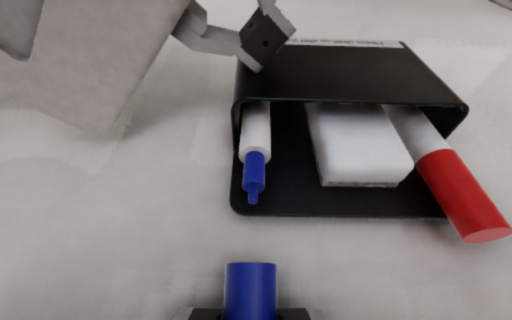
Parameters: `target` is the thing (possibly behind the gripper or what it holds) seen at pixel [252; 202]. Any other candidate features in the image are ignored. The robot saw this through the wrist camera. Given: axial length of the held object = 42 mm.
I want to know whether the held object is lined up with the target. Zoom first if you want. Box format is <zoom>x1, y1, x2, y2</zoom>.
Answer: <zoom>140, 110, 350, 320</zoom>
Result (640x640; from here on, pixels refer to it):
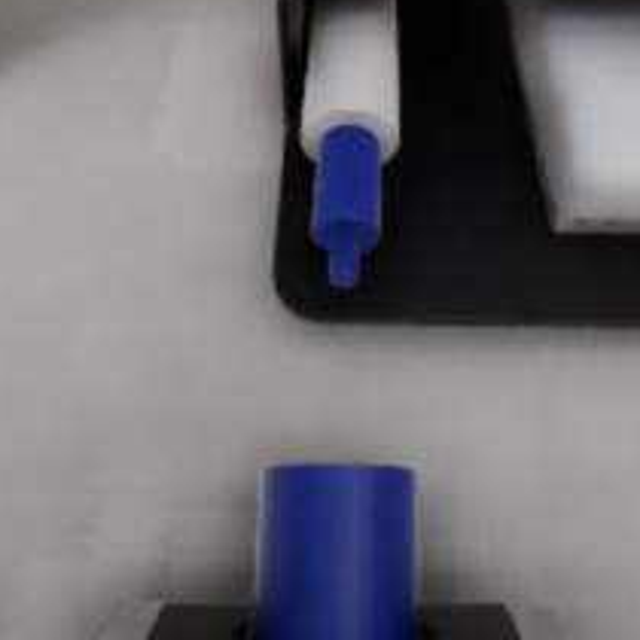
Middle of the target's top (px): (344, 282)
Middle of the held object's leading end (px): (338, 472)
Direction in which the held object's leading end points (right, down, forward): [0.01, -0.86, 0.50]
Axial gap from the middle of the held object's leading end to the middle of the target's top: 27.1 mm
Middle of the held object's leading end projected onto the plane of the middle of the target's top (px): (343, 276)
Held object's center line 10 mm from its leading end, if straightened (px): (336, 566)

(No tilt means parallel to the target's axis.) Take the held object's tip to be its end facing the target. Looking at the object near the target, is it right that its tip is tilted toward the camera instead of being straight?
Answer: Yes

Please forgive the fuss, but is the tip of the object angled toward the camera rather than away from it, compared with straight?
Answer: Yes
